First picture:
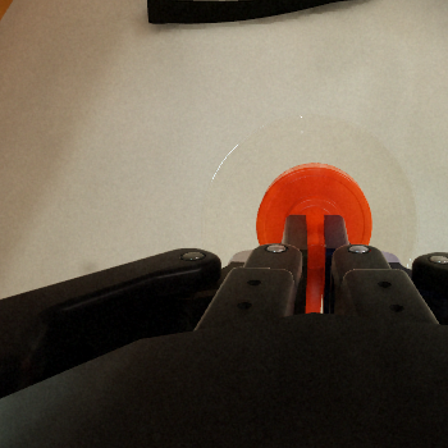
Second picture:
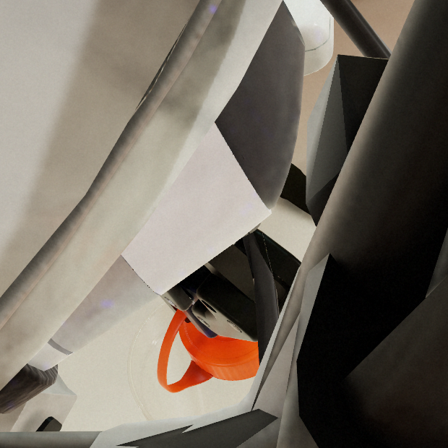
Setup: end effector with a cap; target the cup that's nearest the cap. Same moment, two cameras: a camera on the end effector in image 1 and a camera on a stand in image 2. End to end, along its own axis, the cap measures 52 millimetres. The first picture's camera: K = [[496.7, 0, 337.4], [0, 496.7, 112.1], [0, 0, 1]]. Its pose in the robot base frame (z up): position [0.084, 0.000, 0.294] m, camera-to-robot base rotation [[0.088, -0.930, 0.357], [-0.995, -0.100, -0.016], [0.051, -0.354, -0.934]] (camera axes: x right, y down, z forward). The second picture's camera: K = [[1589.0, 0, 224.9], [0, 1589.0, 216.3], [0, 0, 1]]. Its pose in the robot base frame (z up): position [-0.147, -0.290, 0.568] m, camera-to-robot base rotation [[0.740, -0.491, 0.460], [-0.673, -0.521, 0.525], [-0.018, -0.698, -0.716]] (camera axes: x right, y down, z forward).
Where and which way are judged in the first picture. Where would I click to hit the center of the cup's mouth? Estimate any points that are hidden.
(311,216)
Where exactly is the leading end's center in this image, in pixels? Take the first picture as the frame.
(314,220)
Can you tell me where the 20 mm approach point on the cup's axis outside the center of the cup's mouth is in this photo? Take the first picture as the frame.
(311,207)
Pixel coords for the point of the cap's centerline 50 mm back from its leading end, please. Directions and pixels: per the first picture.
(315,258)
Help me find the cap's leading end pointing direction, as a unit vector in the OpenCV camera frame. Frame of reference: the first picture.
[-0.06, 0.01, 1.00]
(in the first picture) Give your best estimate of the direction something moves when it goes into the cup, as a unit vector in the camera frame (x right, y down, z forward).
[-0.05, 0.35, 0.93]
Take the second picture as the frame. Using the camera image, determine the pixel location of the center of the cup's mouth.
(244,361)
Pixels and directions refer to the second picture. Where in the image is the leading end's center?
(236,332)
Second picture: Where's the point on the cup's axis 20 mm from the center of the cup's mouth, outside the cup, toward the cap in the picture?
(244,328)
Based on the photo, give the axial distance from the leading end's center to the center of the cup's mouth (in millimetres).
23 mm
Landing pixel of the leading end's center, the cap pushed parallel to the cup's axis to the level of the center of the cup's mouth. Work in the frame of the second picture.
(237,370)
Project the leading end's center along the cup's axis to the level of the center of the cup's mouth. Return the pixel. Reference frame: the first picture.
(313,229)
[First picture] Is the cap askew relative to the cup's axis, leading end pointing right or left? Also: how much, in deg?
Left, 0.4°
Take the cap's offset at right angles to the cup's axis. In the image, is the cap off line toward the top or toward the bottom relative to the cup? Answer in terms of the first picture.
Toward the bottom
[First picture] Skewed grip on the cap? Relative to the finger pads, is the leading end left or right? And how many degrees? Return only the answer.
Left, 0.3°
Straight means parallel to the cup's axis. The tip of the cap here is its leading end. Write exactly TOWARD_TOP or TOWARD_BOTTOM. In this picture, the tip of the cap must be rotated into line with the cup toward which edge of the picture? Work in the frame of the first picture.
TOWARD_BOTTOM
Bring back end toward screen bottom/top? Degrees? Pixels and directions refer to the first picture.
Toward screen top, 20.1°
